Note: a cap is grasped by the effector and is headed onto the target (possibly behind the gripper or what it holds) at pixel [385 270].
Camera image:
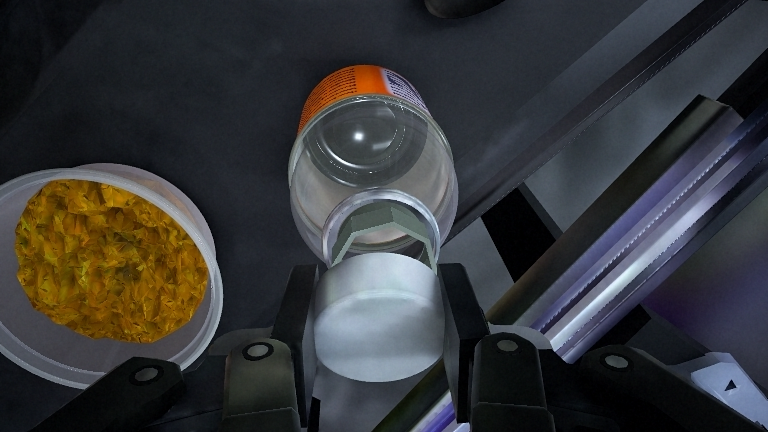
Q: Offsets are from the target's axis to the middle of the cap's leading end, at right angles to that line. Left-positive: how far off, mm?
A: 2.9 mm
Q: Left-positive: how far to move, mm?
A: -2.9 mm
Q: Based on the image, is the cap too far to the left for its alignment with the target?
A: Yes
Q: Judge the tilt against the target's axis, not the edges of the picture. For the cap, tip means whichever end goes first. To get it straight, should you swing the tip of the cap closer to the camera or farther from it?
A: farther
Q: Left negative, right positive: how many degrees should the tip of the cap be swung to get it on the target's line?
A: -2°
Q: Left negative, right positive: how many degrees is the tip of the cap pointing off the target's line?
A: 2°
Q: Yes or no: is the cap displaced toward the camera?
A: No
